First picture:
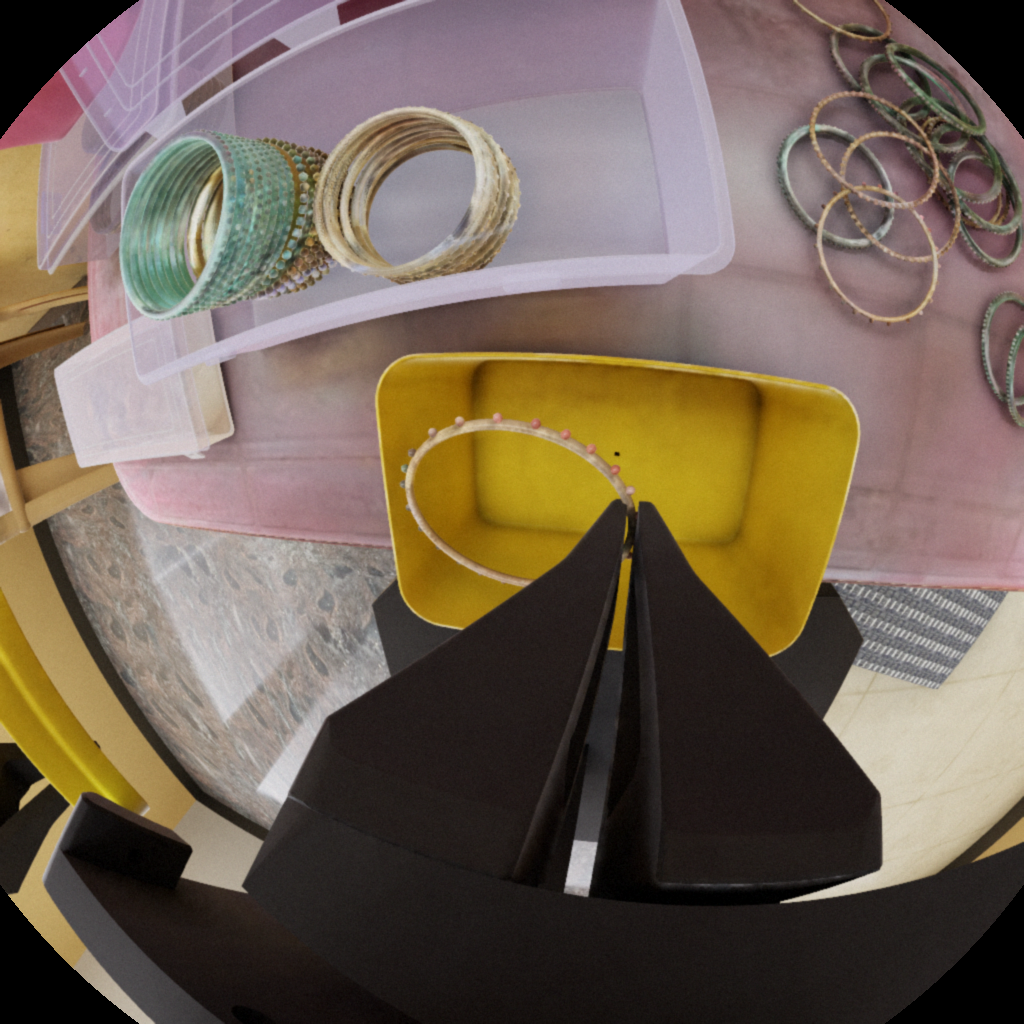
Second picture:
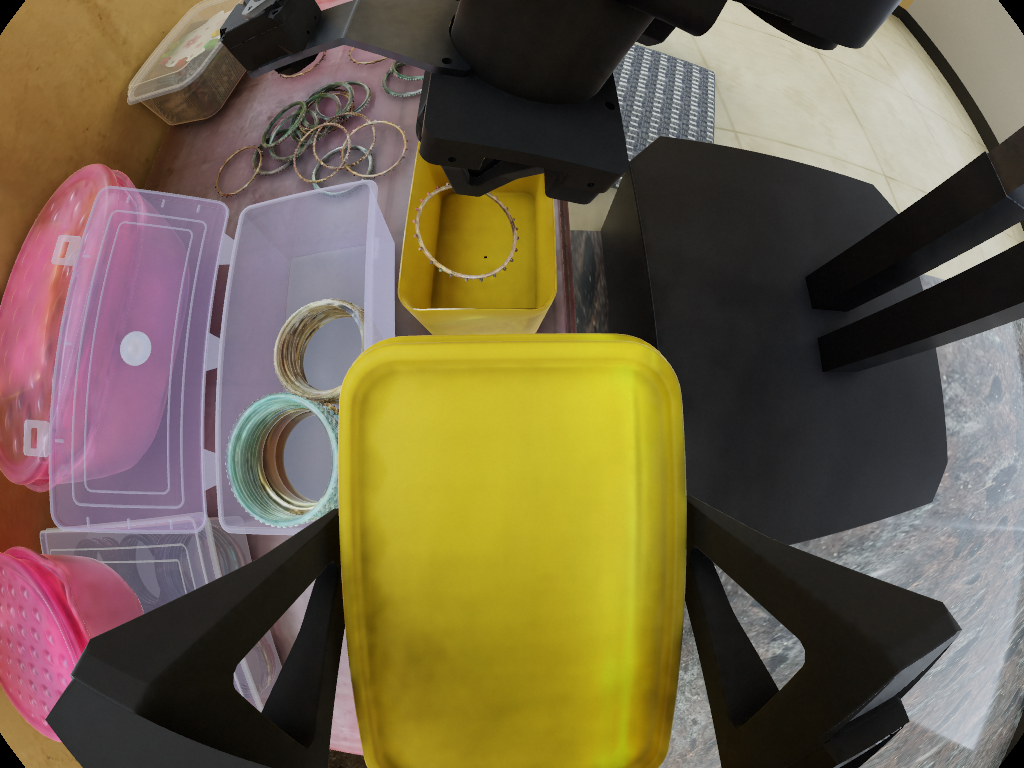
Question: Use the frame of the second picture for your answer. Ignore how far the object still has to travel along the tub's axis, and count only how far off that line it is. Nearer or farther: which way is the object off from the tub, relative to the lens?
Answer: Nearer

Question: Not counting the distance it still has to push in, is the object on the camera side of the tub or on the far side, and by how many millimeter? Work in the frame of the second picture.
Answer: On the camera side, 21 mm.

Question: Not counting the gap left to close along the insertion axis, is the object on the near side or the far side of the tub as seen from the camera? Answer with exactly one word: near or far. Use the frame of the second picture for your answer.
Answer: near

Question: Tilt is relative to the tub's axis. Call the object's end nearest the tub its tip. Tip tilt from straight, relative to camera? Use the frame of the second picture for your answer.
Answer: 6.5° away from the camera.

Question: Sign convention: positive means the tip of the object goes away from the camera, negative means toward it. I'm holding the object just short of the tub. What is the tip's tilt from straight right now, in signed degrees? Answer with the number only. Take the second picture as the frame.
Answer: 6.5

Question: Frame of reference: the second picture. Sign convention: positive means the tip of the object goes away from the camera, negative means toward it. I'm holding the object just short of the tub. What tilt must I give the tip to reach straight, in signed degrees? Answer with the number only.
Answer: -6.5

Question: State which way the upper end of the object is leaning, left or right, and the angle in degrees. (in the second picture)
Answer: Right, 23.0 degrees

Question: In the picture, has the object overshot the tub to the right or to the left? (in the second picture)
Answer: It has overshot to the left.
